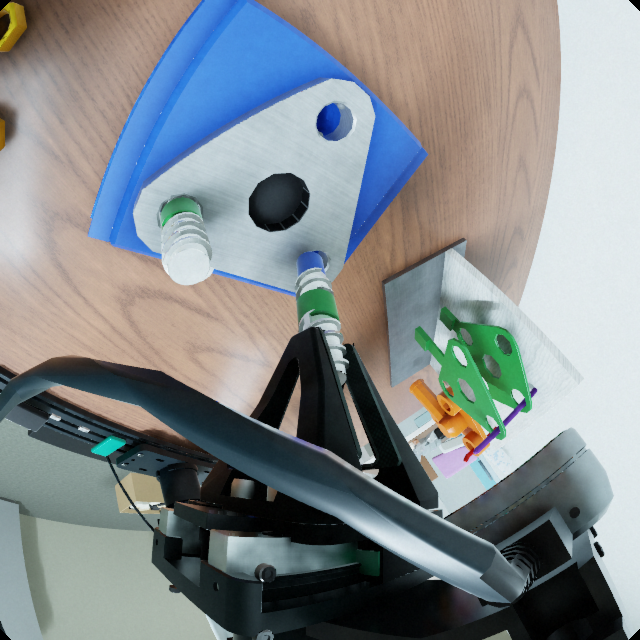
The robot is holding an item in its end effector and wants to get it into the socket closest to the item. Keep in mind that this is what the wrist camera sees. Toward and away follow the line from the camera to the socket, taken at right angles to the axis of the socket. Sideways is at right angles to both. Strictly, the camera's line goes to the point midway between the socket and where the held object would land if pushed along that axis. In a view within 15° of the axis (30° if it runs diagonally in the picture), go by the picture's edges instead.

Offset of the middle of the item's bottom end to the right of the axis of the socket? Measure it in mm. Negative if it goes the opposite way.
-0.3

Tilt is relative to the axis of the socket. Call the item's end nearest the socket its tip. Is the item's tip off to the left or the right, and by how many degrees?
The right, 16°

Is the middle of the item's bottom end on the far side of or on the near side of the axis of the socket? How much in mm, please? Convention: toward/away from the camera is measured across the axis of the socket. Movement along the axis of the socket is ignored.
10.1 mm to the near side

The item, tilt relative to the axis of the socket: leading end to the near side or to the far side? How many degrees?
10° to the far side

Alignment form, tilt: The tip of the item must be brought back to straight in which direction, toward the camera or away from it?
The tip must be brought back 10° toward the camera.

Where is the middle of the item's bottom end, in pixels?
[309, 259]

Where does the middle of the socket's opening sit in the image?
[313, 265]

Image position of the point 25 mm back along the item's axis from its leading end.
[313, 286]

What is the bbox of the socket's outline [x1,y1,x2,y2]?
[297, 250, 329, 279]

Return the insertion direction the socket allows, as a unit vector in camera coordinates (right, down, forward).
[-0.43, -0.67, 0.61]

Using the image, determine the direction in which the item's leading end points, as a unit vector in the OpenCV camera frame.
[-0.11, -0.72, 0.69]

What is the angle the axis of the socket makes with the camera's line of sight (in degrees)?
44

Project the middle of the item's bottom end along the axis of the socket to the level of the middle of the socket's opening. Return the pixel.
[306, 256]

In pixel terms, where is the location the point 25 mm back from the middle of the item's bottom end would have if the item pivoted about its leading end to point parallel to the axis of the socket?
[327, 284]

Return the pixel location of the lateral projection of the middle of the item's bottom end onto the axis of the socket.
[316, 269]
